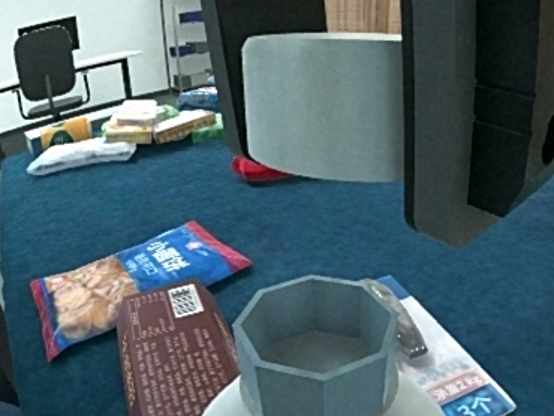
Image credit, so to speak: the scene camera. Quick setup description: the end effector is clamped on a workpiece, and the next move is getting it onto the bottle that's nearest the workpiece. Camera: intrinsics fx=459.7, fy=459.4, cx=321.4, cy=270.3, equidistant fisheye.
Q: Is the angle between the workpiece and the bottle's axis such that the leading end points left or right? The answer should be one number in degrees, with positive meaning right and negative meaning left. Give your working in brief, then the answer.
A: Leading end at [361, 144]
10 mm back along its center line: [362, 82]
If it were straight, that would be at [361, 82]
The difference has a component of 1.1 px right
At about 6.51 px/mm, that's 1.1 / 6.51 = 0.2 mm
Its top leans asin(0.2 / 10) = 1° that way, so its leading end points left
Final answer: -1

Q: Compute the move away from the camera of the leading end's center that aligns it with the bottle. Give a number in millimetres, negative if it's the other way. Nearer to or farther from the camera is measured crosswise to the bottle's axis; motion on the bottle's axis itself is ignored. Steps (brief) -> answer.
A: Leading end at [361, 144], bottle at [317, 320]
Gap along the axis ≈ 30.4 mm
Pushed straight on, it lands at [358, 298]
Its miss has a component of 21.0 px farther from the camera
Scale that way ≈ 3.24 px/mm
Offset = 21.0 / 3.24 = 6.5 mm
Final answer: -6.5

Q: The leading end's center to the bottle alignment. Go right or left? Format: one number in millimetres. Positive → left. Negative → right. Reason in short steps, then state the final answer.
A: Leading end at [361, 144], bottle at [317, 320]
Gap along the axis ≈ 30.4 mm
Pushed straight on, it lands at [358, 298]
Its miss has a component of 41.2 px right
Scale that way ≈ 5.38 px/mm
Offset = 41.2 / 5.38 = 7.7 mm
Final answer: +7.7

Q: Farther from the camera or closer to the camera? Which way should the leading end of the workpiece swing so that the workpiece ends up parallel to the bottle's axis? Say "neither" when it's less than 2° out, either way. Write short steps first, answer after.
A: If it were straight, the workpiece would be seen about 74° from end-on
It's seen about 75° from end-on
Its top leans 75 - 74 = 1° farther from the camera, so its leading end points closer to the camera
Final answer: neither
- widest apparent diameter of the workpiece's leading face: 226 px
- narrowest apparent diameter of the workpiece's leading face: 61 px
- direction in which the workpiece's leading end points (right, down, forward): [0.00, 0.86, 0.52]
